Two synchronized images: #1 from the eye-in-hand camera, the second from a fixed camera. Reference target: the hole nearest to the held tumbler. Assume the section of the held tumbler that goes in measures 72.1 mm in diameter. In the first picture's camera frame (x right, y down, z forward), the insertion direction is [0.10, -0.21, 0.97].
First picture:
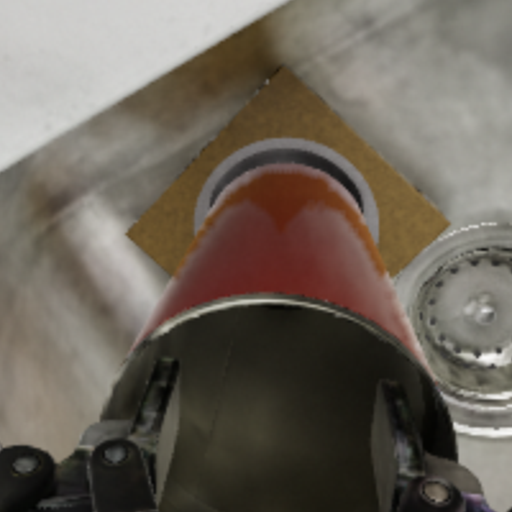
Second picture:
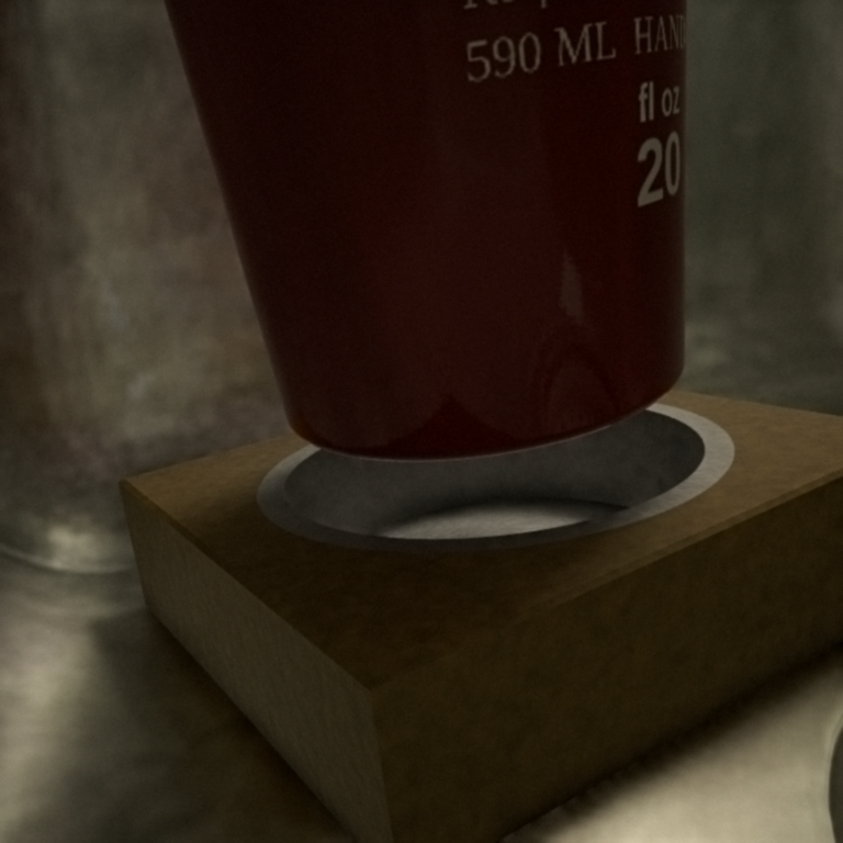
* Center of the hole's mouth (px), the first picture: x=285, y=228
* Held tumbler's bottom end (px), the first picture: x=285, y=237
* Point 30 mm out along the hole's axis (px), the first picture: x=284, y=250
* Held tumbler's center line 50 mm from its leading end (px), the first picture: x=282, y=289
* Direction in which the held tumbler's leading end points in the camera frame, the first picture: [0.11, -0.29, 0.95]
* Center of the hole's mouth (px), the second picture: x=489, y=455
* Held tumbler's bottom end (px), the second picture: x=481, y=387
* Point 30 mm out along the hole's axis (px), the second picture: x=470, y=291
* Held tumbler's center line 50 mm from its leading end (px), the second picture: x=439, y=91
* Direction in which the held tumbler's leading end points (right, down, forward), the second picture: [0.16, 0.93, 0.33]
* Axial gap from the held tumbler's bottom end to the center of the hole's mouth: 13 mm
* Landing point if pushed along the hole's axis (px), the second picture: x=489, y=456
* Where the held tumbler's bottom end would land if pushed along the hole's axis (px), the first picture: x=285, y=229

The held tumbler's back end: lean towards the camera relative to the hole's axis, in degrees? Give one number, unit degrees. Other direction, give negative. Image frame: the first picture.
-4.6

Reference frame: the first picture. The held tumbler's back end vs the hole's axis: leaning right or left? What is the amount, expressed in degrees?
Left, 0.8°
